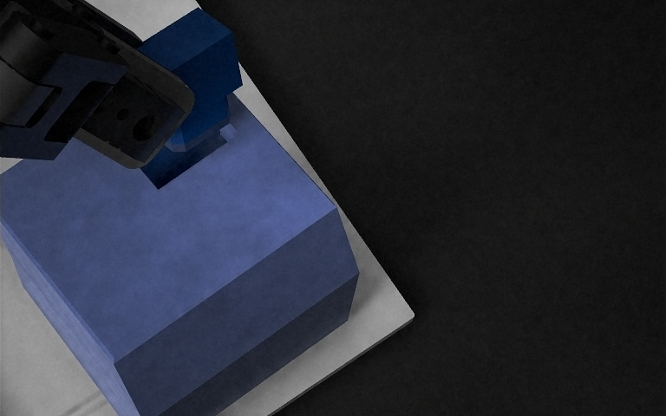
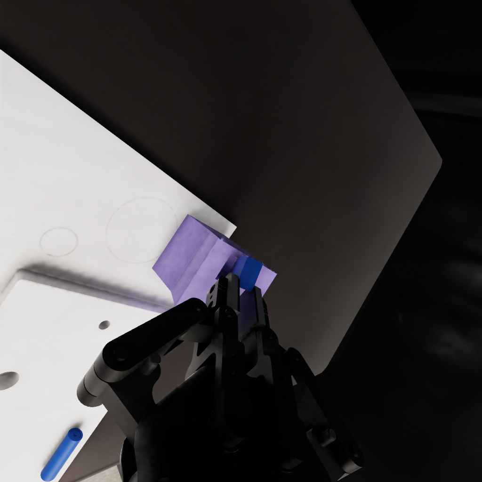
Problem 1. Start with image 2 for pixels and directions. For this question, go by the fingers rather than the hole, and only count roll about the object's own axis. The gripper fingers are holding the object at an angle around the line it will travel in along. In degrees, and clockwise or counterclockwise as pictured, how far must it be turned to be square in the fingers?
7 degrees, clockwise
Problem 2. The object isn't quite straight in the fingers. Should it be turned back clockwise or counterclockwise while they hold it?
It should be turned back clockwise, 7 degrees.
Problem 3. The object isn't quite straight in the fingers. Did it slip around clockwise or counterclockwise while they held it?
It slipped around counterclockwise, 7 degrees.
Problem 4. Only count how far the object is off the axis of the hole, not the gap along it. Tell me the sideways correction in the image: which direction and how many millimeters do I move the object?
Left, 4.3 mm
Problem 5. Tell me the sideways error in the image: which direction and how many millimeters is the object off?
Right, 4.3 mm
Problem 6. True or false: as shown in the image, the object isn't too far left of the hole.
True
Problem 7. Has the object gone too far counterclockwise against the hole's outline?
Yes
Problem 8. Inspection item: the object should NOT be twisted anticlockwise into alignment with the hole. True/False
True
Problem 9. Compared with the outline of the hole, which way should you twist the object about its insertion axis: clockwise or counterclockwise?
Twist it clockwise.
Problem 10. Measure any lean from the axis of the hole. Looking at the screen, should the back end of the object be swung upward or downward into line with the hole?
downward
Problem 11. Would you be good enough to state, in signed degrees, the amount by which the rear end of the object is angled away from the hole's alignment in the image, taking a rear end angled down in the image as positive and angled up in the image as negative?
-12°
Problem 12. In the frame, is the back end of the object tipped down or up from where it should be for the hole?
up
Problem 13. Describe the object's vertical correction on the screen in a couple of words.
Move it down
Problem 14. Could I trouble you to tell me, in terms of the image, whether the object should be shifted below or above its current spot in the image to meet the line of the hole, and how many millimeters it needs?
Below, 1.4 mm
